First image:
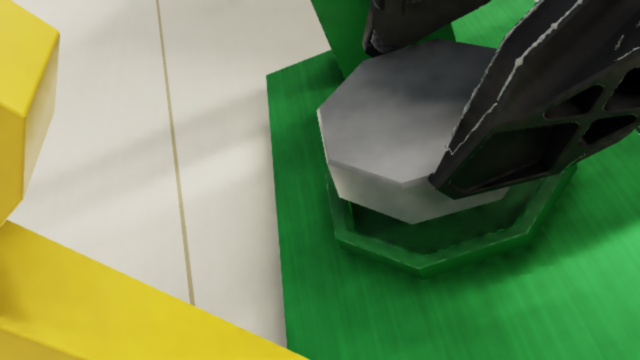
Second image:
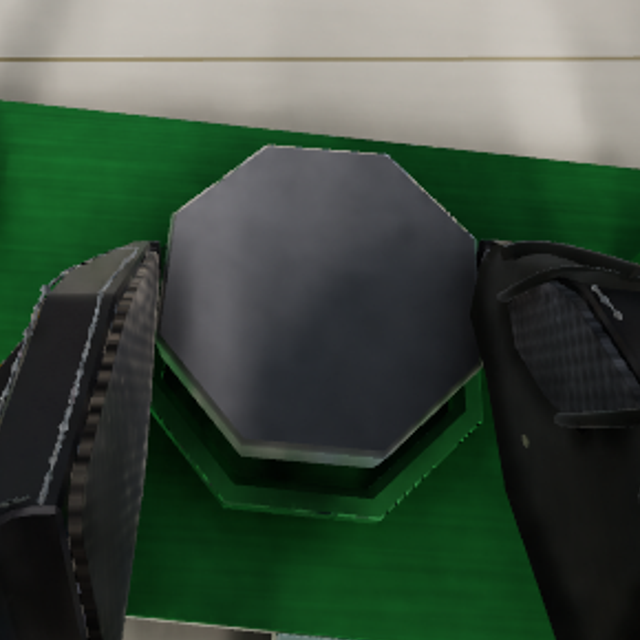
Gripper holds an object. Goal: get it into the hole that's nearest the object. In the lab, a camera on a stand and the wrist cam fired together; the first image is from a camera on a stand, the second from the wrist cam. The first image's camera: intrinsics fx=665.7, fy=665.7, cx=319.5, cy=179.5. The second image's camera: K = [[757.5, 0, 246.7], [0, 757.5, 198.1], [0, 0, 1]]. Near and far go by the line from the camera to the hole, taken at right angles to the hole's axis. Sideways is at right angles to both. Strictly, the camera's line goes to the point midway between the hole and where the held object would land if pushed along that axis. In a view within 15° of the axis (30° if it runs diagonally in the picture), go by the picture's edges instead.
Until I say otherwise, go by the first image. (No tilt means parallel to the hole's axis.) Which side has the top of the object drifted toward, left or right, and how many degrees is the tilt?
Right, 5.1°
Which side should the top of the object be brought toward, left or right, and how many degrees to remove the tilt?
Left, 5.1°
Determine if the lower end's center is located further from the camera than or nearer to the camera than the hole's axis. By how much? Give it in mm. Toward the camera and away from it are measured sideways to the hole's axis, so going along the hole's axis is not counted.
Nearer, 0.6 mm
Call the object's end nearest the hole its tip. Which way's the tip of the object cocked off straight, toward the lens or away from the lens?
Away
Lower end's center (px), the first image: [430, 144]
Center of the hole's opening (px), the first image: [439, 165]
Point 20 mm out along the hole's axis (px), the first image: [416, 98]
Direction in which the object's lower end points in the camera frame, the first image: [0.27, 0.69, 0.67]
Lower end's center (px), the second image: [313, 311]
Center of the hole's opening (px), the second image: [310, 332]
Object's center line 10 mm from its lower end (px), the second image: [319, 289]
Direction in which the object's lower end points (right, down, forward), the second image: [-0.01, 0.43, 0.90]
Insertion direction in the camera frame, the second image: [-0.06, 0.51, 0.86]
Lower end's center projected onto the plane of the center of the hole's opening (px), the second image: [307, 328]
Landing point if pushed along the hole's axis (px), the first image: [438, 167]
